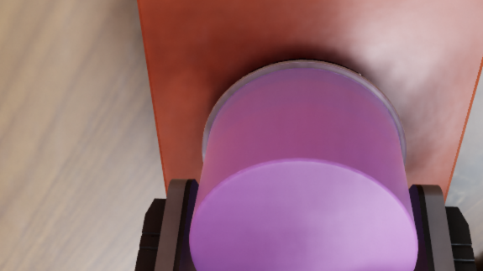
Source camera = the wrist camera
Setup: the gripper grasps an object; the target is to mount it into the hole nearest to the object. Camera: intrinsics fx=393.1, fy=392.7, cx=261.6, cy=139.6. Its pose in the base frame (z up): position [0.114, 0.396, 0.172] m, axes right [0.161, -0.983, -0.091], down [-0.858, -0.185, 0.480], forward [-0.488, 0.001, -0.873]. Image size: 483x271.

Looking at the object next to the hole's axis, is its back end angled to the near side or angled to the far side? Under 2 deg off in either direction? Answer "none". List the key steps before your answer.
If it were straight, the object would be seen about 31° from end-on
It's seen about 30° from end-on
Its back end leans 31 - 30 = 1° to the near side, so its leading end points to the far side
Final answer: none
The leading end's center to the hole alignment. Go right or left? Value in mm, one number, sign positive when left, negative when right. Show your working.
Leading end at [301, 156], hole at [301, 151]
Gap along the axis ≈ 11.0 mm
Pushed straight in, it lands at [301, 142]
Its miss has a component of 0.3 px right
Scale that way ≈ 2.46 px/mm
Offset = 0.3 / 2.46 = 0.1 mm
Final answer: +0.1
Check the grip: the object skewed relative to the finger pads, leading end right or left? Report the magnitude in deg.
1 deg right
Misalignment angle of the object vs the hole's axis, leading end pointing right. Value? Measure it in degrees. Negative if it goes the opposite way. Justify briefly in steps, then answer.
Leading end at [301, 156]
50 mm back along its center line: [300, 249]
If it were straight, that would be at [300, 251]
The difference has a component of 0.7 px left
At about 3.73 px/mm, that's 0.7 / 3.73 = 0.2 mm
Its back end leans asin(0.2 / 50) = 0° that way
Final answer: 0
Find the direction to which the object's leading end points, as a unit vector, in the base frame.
[-0.01, -0.01, -1.00]
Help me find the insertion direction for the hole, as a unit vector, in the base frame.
[0.00, 0.00, -1.00]
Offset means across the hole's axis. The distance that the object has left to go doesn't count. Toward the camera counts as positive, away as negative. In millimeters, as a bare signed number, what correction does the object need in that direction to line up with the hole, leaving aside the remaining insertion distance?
-4.3
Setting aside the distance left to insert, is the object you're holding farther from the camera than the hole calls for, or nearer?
Nearer
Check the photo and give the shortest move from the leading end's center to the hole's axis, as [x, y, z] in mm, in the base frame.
[-4.2, -0.8, 0.0]
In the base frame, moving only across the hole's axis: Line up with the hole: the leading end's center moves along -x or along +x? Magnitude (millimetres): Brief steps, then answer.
Move right ≈ -0.1 mm, along [0.20, -0.98, 0.00]
Move to the far side ≈ 4.3 mm, along [-0.98, -0.20, 0.00]
x: -0.1 × 0.2 + 4.3 × -0.98 = -4.2 mm
Final answer: 4.2 mm -x
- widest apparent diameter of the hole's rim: 193 px
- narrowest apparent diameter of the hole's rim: 166 px
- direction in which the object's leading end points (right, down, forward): [0.10, -0.47, 0.88]
